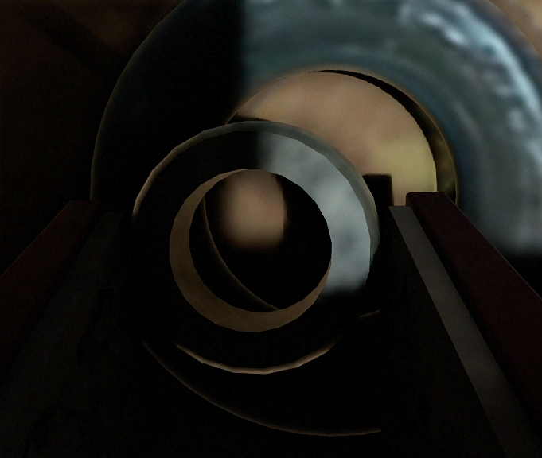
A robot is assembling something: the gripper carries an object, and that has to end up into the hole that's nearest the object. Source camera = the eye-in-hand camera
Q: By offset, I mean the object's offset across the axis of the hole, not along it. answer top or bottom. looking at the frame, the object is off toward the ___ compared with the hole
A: bottom

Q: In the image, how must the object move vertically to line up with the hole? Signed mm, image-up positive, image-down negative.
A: +4.3 mm

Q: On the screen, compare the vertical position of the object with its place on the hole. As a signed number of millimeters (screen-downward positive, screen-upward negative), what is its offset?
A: +4.3 mm

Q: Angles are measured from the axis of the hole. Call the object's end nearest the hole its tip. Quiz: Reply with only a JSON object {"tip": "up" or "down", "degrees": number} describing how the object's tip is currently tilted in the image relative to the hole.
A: {"tip": "up", "degrees": 2}

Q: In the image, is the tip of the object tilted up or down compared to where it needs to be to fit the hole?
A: up

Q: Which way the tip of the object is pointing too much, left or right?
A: It points too much to the right.

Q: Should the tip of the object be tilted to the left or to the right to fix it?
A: The tip should be tilted to the left.

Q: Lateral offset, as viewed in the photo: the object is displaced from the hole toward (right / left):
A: Left

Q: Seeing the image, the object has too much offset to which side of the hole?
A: The left

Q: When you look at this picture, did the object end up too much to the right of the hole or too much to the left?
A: left
